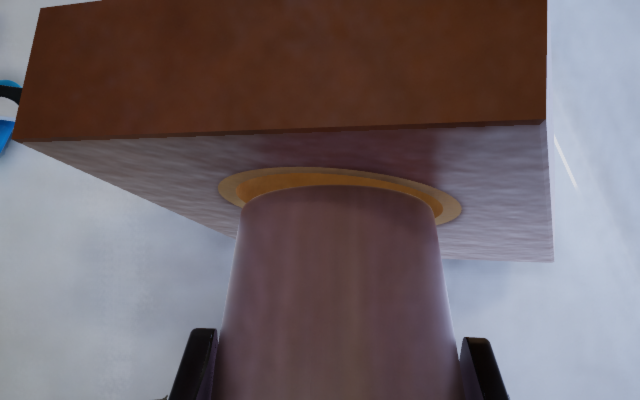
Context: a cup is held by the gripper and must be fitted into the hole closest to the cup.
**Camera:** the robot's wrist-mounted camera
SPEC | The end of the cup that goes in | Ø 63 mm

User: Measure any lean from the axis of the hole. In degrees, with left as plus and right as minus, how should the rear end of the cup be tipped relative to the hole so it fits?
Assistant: +4.7°

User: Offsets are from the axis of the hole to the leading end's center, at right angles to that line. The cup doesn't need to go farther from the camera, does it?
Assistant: Yes, it does.

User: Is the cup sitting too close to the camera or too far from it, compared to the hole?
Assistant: Too close

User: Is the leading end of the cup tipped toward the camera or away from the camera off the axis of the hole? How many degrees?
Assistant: away, 1.4 degrees
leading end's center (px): (336, 209)
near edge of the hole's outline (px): (341, 174)
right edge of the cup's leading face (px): (431, 210)
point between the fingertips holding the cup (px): (339, 343)
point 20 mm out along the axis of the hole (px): (332, 268)
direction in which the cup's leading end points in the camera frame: [0.01, -0.96, 0.27]
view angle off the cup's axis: 75.4 degrees
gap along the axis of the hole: 3.2 mm
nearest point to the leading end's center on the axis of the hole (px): (337, 213)
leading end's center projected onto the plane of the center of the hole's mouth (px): (337, 199)
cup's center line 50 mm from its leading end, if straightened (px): (321, 382)
